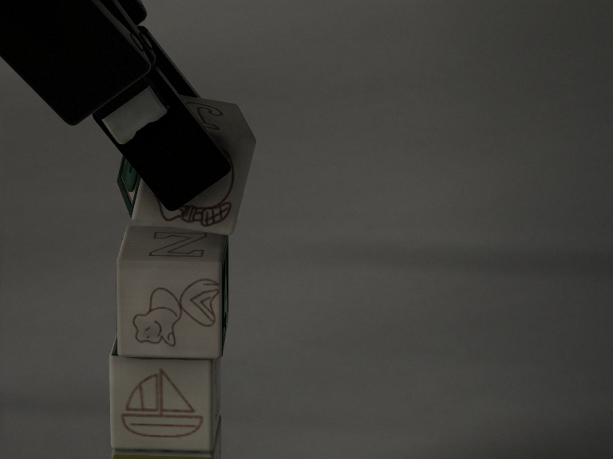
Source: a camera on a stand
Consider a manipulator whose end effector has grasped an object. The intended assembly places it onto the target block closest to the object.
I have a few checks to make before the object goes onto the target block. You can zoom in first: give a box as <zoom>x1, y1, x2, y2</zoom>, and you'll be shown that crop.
<zoom>50, 70, 280, 300</zoom>
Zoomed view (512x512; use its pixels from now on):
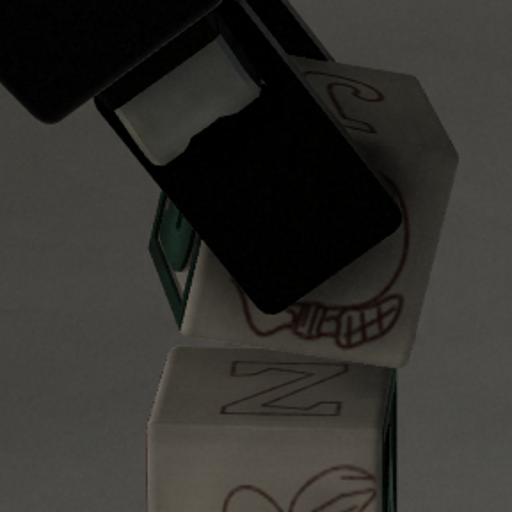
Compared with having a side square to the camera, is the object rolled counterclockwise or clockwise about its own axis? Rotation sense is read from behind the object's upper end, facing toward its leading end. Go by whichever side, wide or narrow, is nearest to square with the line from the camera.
Counterclockwise
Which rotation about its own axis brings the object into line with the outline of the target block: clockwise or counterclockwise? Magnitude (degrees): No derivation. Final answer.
Clockwise, 14 degrees
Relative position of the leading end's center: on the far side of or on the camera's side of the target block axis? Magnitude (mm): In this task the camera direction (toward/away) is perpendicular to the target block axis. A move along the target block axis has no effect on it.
Camera's side, 0.4 mm
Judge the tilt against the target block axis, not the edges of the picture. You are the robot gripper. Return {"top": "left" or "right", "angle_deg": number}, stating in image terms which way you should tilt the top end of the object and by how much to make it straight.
{"top": "left", "angle_deg": 13}
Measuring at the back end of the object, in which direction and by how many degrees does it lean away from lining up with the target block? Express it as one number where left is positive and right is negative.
-13°
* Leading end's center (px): [275, 311]
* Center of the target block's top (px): [273, 385]
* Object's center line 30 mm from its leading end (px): [326, 95]
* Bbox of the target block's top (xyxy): [143, 342, 398, 430]
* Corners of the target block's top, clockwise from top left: [167, 342], [398, 347], [383, 430], [143, 425]
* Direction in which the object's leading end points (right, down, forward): [-0.24, 0.91, 0.33]
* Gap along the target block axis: 10.5 mm
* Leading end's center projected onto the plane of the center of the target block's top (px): [275, 386]
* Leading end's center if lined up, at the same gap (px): [272, 310]
